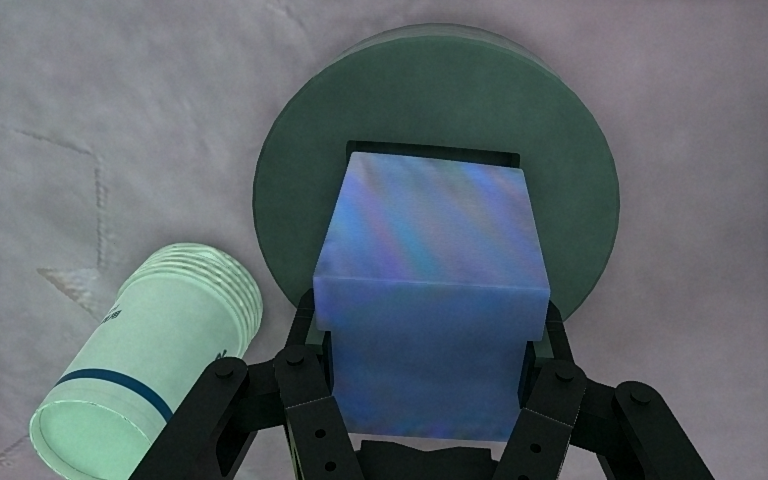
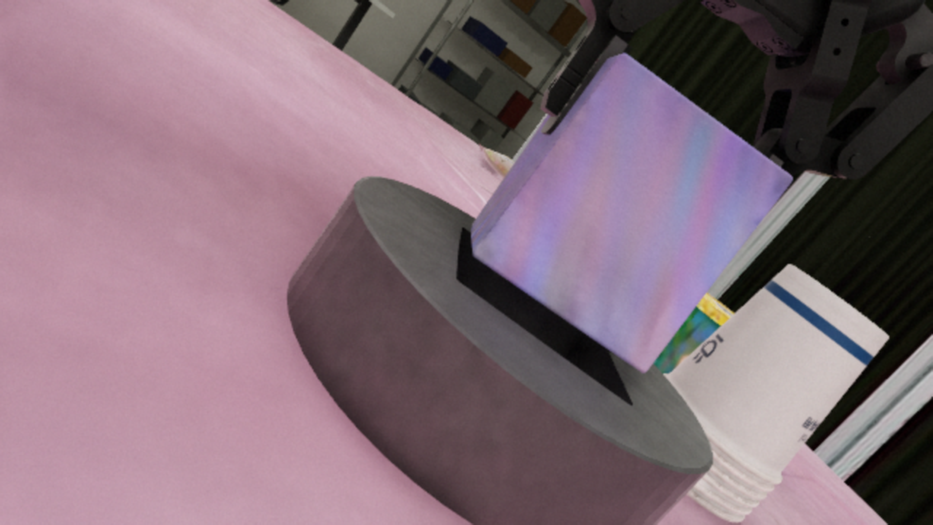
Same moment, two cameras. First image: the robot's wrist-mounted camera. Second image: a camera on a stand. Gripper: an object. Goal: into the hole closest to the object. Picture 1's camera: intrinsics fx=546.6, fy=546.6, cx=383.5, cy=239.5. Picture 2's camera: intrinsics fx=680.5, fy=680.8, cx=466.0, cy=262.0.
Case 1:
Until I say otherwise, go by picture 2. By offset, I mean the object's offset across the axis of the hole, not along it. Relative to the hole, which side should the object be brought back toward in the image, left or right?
Right

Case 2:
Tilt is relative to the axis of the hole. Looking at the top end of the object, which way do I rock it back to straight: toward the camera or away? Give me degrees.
Toward the camera, 4°

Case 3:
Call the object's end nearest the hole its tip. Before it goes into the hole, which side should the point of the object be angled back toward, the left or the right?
It should be angled back toward the left.

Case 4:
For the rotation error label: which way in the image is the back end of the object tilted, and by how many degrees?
Left, 3°

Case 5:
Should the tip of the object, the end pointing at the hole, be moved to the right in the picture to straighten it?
No
